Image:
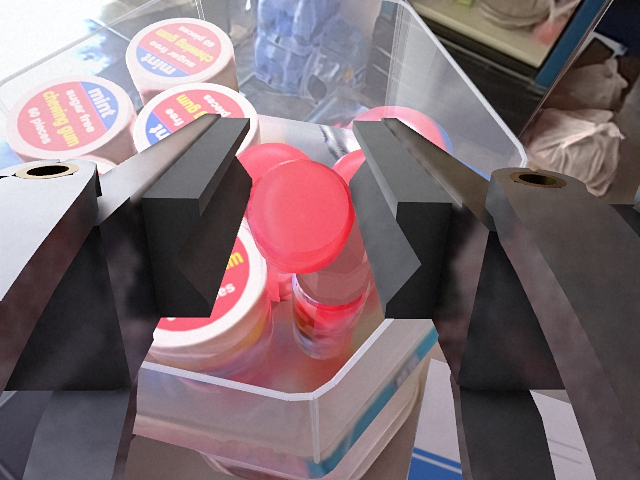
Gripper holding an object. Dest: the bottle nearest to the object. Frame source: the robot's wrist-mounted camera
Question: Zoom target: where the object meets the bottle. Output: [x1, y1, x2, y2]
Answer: [170, 120, 420, 370]
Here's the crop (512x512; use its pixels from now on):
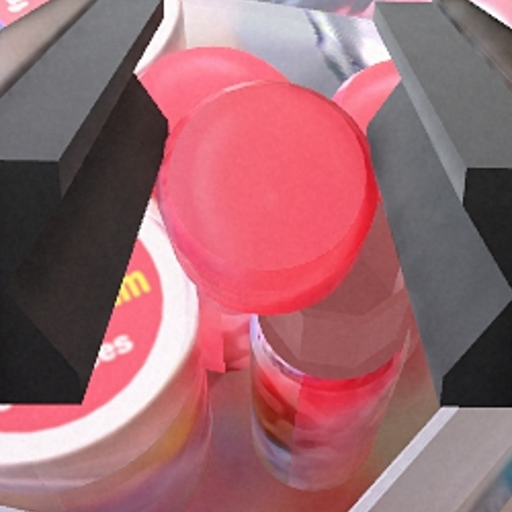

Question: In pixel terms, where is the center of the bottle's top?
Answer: [342, 256]

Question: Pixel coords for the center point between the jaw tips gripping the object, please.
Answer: [268, 73]

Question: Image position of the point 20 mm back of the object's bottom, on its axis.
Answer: [268, 172]

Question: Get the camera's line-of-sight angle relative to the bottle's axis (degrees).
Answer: 29°

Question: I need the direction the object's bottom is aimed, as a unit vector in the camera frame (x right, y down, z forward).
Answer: [-0.05, 0.26, 0.96]

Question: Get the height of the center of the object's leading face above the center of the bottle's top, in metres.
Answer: 0.0073 m

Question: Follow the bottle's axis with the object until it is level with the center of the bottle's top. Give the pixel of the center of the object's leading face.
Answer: [266, 243]

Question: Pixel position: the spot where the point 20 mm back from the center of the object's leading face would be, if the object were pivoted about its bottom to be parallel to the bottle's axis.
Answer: [268, 138]

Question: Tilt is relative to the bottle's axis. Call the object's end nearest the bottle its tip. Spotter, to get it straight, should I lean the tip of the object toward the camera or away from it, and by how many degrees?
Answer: Toward the camera, 14°

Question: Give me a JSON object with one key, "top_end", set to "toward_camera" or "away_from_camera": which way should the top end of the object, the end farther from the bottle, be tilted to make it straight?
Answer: {"top_end": "away_from_camera"}

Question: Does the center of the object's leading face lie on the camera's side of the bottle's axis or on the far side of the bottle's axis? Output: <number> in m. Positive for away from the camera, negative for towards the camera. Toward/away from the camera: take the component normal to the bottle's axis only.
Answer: 0.0010

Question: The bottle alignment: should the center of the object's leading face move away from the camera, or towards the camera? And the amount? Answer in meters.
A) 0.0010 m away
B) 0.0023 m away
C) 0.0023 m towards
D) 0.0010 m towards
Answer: D
